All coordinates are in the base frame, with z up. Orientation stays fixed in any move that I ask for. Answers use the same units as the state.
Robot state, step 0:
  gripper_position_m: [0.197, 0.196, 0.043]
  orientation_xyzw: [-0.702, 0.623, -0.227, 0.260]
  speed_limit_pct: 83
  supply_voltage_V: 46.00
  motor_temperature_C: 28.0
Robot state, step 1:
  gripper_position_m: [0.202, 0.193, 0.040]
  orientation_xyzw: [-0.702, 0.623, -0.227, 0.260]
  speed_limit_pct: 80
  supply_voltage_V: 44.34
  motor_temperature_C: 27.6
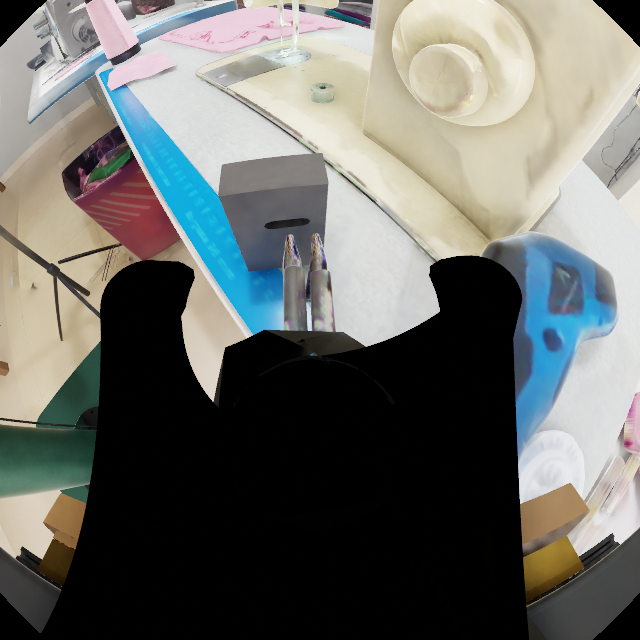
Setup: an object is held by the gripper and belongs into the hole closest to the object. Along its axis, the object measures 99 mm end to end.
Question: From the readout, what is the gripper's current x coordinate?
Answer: 0.202 m
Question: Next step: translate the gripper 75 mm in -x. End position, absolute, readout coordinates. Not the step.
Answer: [0.127, 0.193, 0.040]
